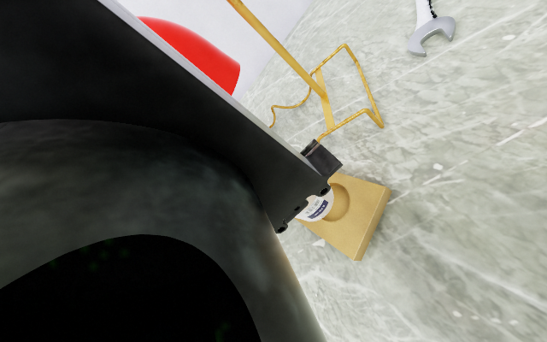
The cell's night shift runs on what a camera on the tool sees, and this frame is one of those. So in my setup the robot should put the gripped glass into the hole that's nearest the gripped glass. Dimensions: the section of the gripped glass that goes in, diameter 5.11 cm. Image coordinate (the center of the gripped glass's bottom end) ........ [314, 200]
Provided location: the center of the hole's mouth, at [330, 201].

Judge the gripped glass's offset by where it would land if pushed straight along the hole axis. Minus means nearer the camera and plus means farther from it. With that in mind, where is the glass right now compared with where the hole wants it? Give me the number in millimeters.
-11.3 mm

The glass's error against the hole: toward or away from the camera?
Toward

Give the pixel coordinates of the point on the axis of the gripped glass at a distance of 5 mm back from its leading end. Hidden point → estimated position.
[311, 199]

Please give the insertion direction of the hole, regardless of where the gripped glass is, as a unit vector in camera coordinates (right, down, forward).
[0.73, 0.32, 0.60]

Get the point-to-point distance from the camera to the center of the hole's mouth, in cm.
25.7 cm

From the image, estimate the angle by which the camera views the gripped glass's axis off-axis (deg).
39°

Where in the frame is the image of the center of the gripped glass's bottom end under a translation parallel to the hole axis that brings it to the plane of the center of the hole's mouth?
[336, 208]

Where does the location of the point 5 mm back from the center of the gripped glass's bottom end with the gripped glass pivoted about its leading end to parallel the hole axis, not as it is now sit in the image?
[311, 199]
